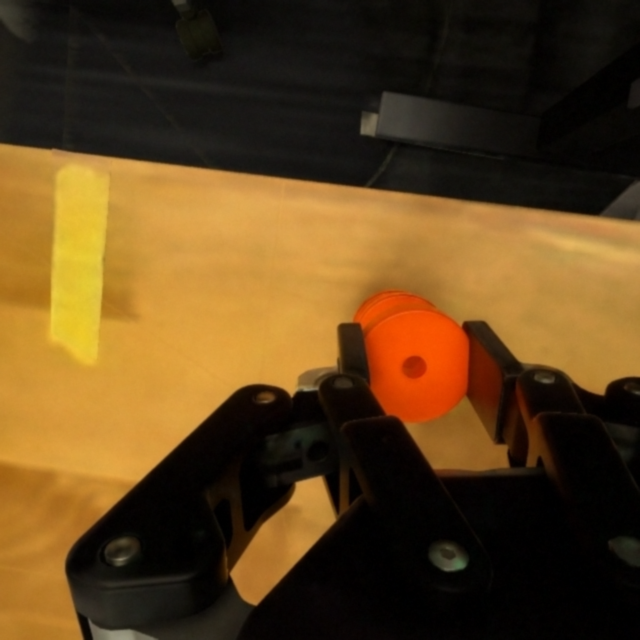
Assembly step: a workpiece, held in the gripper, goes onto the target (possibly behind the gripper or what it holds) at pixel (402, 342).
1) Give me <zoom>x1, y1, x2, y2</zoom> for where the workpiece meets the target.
<zoom>310, 250, 530, 470</zoom>
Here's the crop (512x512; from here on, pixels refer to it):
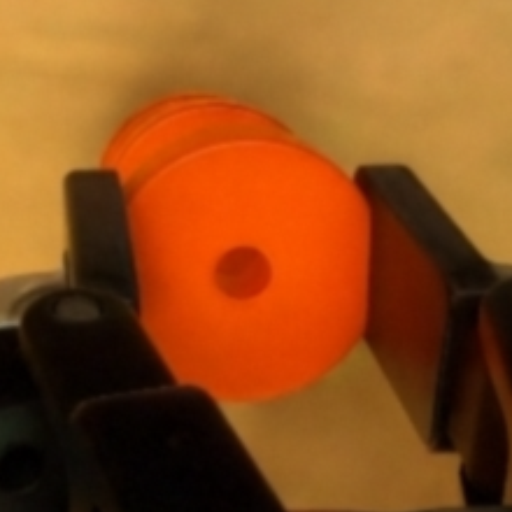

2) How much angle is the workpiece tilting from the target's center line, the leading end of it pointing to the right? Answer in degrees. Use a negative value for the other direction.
-4

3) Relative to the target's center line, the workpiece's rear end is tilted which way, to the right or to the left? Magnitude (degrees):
Right, 4°

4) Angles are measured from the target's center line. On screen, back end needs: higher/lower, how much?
Higher, 6°

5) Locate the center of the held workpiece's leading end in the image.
[232, 251]

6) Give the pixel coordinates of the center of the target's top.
[215, 214]

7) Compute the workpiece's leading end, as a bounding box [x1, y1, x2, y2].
[100, 121, 364, 374]

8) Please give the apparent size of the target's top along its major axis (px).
226 px

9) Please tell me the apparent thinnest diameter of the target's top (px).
218 px

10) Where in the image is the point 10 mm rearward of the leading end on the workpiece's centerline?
[245, 274]

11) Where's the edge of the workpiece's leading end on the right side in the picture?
[364, 250]

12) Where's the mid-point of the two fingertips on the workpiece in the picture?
[231, 228]

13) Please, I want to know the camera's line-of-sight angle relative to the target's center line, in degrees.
11°

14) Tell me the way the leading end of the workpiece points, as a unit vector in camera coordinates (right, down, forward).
[0.00, -0.24, 0.97]

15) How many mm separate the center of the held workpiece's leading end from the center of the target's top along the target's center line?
Unclear when looking along the axis: about 28 to 50 mm. A look from the side would settle it.

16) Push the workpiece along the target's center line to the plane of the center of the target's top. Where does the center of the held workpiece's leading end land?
[212, 212]

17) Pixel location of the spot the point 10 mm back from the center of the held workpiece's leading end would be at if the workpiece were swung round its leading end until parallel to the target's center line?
[240, 266]
